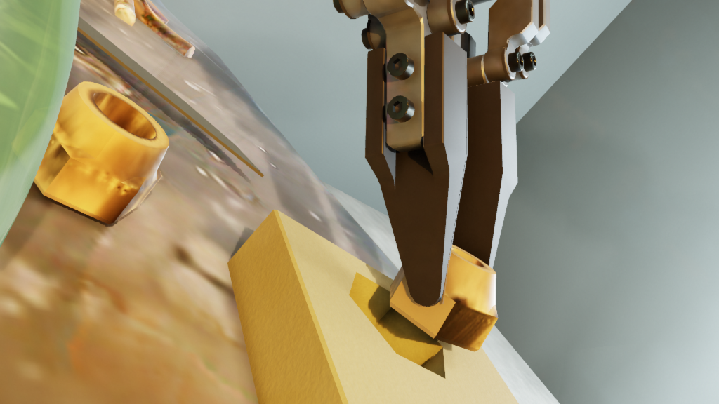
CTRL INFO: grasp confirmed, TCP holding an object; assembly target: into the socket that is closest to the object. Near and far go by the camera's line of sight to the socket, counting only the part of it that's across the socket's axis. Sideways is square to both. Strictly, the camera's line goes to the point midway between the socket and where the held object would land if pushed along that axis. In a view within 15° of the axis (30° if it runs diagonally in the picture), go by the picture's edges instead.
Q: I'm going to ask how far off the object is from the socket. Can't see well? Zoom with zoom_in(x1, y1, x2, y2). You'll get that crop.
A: zoom_in(310, 124, 590, 404)
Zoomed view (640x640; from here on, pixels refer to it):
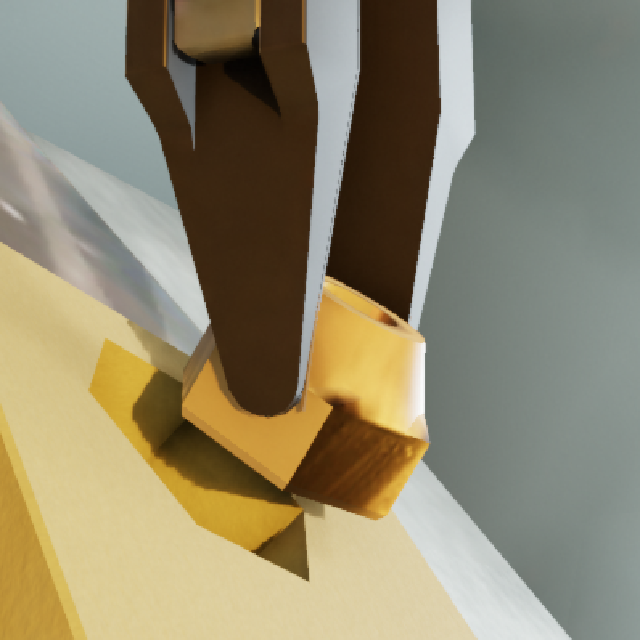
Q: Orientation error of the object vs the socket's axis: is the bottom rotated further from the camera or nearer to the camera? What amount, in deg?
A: 1 deg nearer
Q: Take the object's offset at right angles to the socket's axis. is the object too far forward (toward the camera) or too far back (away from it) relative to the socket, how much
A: too far back, 9.3 mm
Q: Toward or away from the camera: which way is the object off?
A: Away from the camera
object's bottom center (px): (275, 447)
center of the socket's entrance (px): (202, 453)
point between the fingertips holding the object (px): (335, 418)
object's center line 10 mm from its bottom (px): (321, 369)
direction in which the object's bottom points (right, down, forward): [-0.47, 0.87, 0.15]
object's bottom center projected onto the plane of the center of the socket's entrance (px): (254, 469)
